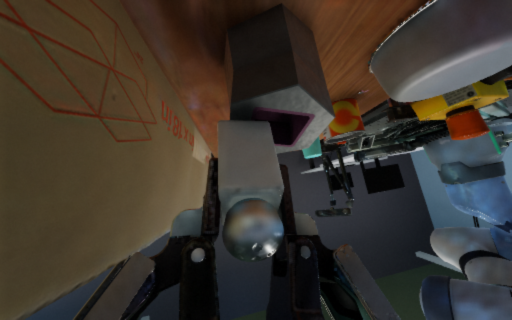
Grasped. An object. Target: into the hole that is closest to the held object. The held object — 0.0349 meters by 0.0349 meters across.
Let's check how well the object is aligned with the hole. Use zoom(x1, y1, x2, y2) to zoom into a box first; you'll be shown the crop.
zoom(110, 60, 370, 320)
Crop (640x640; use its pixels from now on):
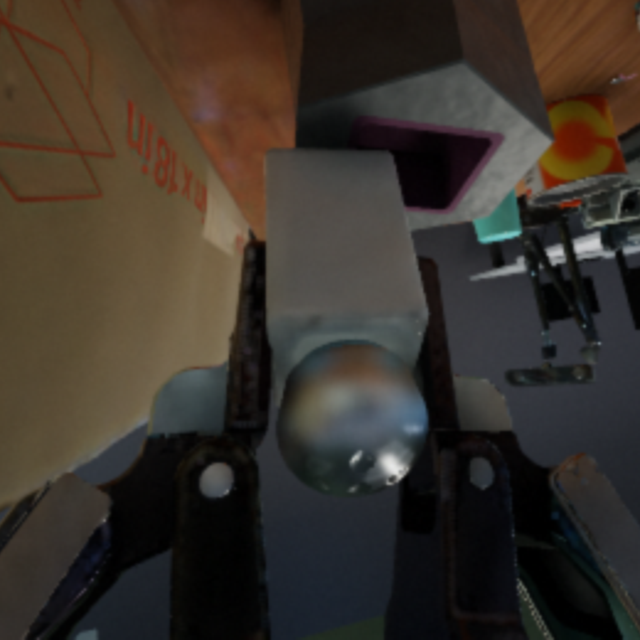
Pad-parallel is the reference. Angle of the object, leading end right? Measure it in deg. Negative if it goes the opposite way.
0
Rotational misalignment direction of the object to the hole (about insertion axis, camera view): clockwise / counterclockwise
counterclockwise
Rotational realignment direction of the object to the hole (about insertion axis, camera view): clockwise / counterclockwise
clockwise
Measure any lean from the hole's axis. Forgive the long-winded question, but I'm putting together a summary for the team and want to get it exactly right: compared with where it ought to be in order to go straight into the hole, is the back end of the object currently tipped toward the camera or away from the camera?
Toward
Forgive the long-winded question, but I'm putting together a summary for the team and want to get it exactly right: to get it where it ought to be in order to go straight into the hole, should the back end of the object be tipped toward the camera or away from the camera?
Away
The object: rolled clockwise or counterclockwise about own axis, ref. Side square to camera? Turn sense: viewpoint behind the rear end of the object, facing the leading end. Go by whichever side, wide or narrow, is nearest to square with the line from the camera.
clockwise
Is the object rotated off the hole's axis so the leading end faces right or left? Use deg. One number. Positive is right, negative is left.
-7
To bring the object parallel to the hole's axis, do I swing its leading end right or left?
right
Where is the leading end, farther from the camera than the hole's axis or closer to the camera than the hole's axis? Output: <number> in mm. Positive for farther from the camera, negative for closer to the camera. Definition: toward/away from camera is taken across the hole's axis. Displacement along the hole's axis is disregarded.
-1.2
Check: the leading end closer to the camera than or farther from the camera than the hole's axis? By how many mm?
closer, 1.2 mm
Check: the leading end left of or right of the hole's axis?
left
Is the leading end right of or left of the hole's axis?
left
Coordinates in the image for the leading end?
[327, 201]
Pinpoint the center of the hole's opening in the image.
[410, 173]
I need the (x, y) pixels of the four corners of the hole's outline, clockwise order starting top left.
[362, 122], [495, 139], [446, 210], [342, 200]
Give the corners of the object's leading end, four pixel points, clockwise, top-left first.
[264, 145], [393, 149], [379, 246], [270, 247]
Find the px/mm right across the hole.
3.3
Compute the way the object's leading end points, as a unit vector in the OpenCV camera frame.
[-0.12, -0.63, 0.77]
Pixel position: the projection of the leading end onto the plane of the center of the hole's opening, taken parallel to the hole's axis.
[328, 173]
